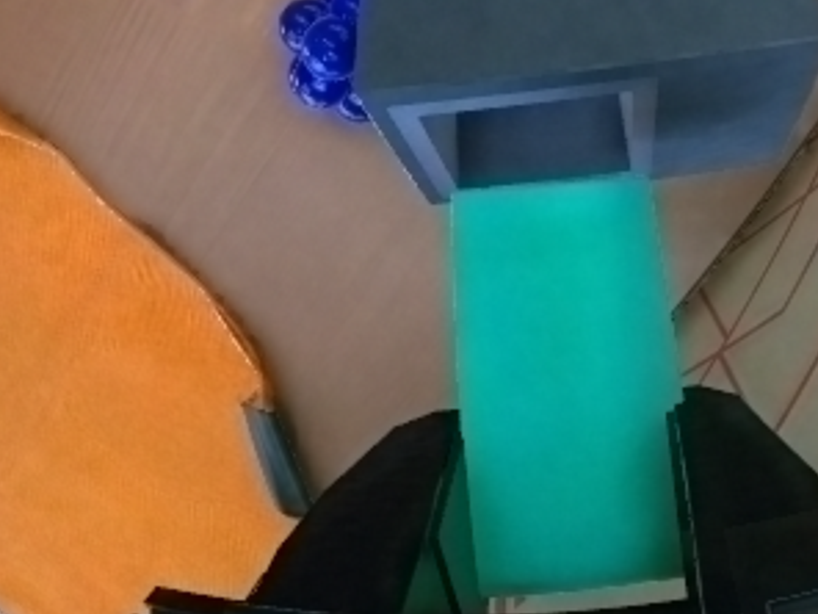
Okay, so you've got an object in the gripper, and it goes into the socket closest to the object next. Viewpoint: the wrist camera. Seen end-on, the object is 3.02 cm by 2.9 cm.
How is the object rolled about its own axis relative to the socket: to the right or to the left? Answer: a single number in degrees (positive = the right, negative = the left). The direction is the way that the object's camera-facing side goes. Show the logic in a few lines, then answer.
Across its leading end, its midline runs from [461, 223] to [639, 209]
Matched to the socket, that would run from [462, 226] to [639, 206]
So it's rolled about 5° to the right
So: +5
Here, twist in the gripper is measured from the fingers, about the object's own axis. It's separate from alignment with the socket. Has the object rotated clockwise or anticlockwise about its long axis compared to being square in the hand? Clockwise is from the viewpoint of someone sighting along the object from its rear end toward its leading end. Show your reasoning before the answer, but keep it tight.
Across its leading end, its midline runs from [461, 223] to [639, 209]
Square in the fingers, that would run from [463, 227] to [639, 204]
So it's rolled about 8° clockwise
So: Clockwise
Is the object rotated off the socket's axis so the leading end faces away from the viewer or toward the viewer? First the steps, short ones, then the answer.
If it were straight, the object would be seen about 71° from end-on
It's seen about 68° from end-on
Its rear end leans 71 - 68 = 3° toward the viewer, so its leading end points away from the viewer
So: Away
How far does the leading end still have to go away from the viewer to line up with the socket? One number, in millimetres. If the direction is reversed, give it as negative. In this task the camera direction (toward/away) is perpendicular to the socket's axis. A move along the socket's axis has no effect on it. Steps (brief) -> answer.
Leading end at [550, 217], socket at [534, 147]
Gap along the axis ≈ 16.0 mm
Pushed straight in, it lands at [542, 132]
Its miss has a component of 13.9 px toward the viewer
Scale that way ≈ 2.32 px/mm
Offset = 13.9 / 2.32 = 6.0 mm
So: +6.0
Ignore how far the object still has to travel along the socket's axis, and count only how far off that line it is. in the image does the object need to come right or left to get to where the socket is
left
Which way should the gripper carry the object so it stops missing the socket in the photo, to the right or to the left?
It should carry it to the left.
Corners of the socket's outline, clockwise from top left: [416, 116], [632, 91], [630, 170], [458, 190]
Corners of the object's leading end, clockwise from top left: [450, 188], [648, 172], [631, 238], [469, 251]
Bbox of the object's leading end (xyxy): [450, 172, 648, 251]
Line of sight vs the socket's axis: 66°
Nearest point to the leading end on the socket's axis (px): [541, 228]
